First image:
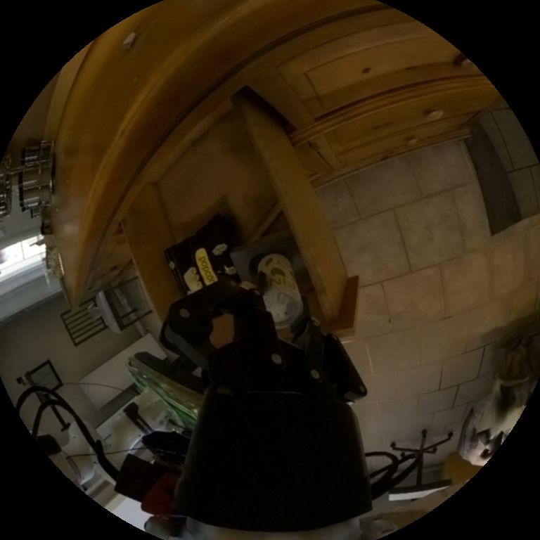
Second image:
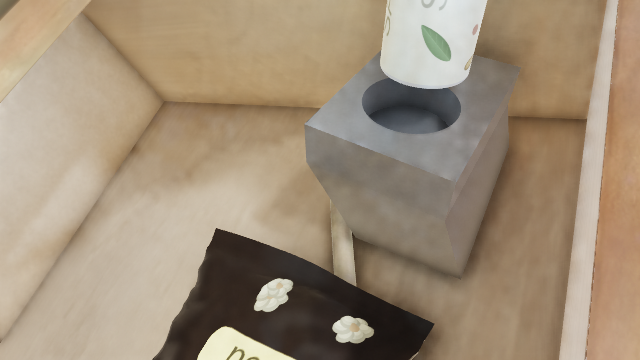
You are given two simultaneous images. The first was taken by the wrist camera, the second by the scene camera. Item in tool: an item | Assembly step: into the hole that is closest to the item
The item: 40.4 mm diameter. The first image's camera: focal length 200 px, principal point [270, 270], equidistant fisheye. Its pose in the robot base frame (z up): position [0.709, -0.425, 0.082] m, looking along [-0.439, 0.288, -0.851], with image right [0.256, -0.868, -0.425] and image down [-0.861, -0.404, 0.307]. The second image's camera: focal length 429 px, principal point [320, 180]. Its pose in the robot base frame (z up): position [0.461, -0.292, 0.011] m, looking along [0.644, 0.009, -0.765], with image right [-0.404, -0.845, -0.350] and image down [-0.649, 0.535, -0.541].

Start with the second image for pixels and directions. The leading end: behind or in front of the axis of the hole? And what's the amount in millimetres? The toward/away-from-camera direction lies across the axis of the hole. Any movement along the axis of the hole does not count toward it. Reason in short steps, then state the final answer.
The second image: leading end at [423, 70], hole at [410, 102]
The first image: leading end at [274, 268], hole at [265, 269]
Let g be the gap along the axis, d the offset away from the second image's camera, and s the offset to the right in the second image
s ≈ 3.0 mm
In the second image it looks 15.4 mm out along the axis: 0.82 g + 0.57 d - 0.01 s = 15.4
In the first image it looks -2.9 mm out along the axis: 0.44 g - 0.68 d + 0.59 s = -2.9
Solving: g = 9.7 mm, d = 13.1 mm
Final answer: 13.1 mm behind
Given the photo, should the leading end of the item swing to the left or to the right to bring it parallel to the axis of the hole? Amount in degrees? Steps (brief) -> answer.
Leading end at [423, 70]
30 mm back along its center line: [435, 3]
If it were straight, that would be at [434, 6]
The difference has a component of 0.6 px to the right
At about 2.44 px/mm, that's 0.6 / 2.44 = 0.2 mm
Its back end leans asin(0.2 / 30) = 0° that way
Final answer: 0°
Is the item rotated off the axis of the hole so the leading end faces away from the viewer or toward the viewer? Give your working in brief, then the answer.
If it were straight, the item would be seen about 59° from end-on
It's seen about 66° from end-on
Its back end leans 66 - 59 = 7° away from the viewer, so its leading end points toward the viewer
Final answer: toward
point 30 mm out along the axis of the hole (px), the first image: [262, 280]
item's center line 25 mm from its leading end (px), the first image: [275, 277]
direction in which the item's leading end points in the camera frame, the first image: [-0.02, -0.38, 0.93]
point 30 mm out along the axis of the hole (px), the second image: [420, 42]
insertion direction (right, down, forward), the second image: [0.02, 0.70, 0.72]
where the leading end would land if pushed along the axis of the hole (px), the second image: [419, 87]
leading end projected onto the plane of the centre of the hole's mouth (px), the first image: [275, 265]
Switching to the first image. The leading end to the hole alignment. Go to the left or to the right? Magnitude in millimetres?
11.3 mm left
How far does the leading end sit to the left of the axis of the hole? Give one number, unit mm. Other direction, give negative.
-11.3
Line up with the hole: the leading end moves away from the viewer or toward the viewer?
away
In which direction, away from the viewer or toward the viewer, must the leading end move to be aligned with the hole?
away
